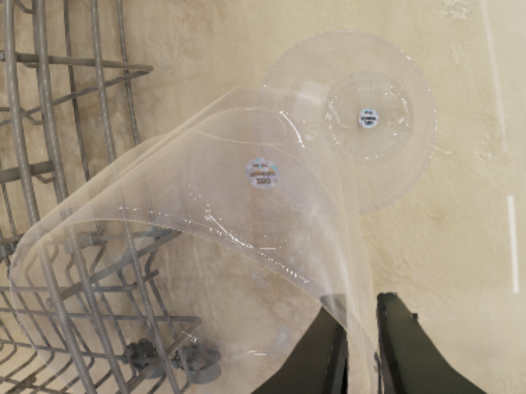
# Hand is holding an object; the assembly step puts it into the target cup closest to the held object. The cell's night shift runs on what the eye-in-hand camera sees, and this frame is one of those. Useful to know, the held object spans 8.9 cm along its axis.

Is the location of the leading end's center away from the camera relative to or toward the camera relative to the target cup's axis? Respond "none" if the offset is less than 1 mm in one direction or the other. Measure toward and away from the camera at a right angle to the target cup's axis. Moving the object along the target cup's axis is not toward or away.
away
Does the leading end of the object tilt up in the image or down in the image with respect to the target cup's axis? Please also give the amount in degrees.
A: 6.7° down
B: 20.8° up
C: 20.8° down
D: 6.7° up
B
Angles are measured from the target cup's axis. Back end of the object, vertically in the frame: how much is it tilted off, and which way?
20.8°, down
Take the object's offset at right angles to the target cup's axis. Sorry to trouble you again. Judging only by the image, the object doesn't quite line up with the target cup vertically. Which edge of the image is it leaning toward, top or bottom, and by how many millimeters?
Bottom, 7 mm
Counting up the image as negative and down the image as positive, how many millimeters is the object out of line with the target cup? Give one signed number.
+7 mm
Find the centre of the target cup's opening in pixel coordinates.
[341, 124]
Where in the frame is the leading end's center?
[264, 169]
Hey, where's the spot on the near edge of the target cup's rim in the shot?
[427, 96]
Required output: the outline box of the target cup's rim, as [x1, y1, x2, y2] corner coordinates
[258, 34, 431, 210]
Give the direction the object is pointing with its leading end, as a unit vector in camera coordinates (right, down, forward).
[0.04, -0.51, 0.86]
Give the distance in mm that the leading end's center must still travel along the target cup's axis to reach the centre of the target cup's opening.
Can't tell exactly when looking along the axis: probably 23 to 44 mm. A look from the side would help.
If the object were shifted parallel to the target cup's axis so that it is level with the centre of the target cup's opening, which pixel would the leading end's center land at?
[296, 156]
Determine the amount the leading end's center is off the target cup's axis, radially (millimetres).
25 mm
